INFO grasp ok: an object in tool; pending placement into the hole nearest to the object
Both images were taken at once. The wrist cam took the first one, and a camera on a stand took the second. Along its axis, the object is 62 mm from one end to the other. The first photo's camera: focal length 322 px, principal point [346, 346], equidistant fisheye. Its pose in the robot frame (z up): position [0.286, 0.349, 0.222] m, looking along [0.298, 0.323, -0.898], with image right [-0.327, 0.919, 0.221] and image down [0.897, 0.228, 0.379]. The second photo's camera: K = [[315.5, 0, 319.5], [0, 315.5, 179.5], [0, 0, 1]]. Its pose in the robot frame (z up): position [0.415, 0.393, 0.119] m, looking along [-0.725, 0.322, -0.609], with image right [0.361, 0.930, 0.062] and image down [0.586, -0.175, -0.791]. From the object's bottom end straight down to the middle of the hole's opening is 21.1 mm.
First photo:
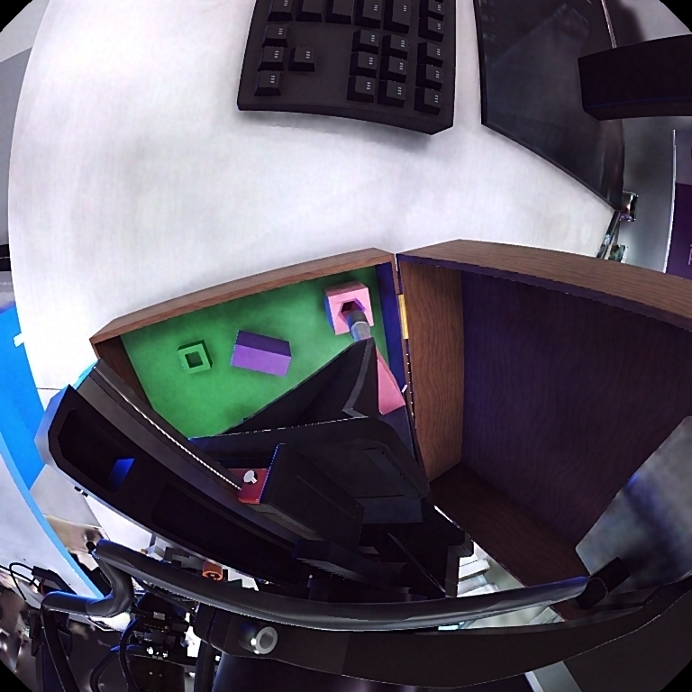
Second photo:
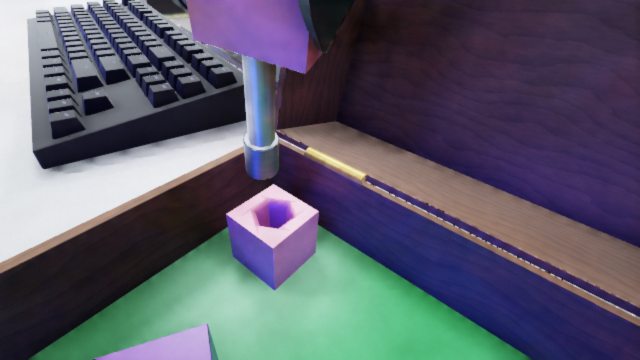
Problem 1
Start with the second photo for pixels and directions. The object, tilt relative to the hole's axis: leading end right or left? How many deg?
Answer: left, 1.4°
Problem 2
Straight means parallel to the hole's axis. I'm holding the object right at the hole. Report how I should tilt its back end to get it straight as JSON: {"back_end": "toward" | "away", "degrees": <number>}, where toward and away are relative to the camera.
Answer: {"back_end": "away", "degrees": 11.0}
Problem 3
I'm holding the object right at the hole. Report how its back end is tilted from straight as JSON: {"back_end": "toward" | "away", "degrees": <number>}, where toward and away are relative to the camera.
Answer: {"back_end": "toward", "degrees": 11.0}
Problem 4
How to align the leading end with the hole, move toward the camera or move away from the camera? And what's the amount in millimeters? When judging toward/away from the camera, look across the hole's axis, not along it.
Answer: toward, 0.6 mm
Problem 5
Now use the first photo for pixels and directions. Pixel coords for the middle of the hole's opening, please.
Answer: [351, 311]
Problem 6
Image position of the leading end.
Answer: [356, 318]
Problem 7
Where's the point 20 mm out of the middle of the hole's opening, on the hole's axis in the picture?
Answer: [359, 321]
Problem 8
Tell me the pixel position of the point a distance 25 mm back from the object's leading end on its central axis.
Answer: [364, 342]
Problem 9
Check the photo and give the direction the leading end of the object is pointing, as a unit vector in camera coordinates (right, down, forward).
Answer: [-0.14, -0.54, 0.83]
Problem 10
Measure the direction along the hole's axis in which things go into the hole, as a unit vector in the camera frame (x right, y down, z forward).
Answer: [-0.22, -0.38, 0.90]
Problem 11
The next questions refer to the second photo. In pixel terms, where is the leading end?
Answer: [262, 168]
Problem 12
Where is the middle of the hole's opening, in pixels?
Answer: [273, 212]
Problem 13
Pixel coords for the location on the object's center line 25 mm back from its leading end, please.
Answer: [260, 110]
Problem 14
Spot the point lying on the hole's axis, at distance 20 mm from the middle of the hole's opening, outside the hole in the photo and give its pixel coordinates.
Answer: [271, 171]
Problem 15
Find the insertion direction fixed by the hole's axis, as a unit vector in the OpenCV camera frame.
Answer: [-0.06, 0.79, 0.61]
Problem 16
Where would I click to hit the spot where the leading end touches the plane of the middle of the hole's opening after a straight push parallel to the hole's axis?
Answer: [264, 212]
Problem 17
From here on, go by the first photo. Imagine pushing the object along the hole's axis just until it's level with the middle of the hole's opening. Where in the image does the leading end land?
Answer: [347, 308]
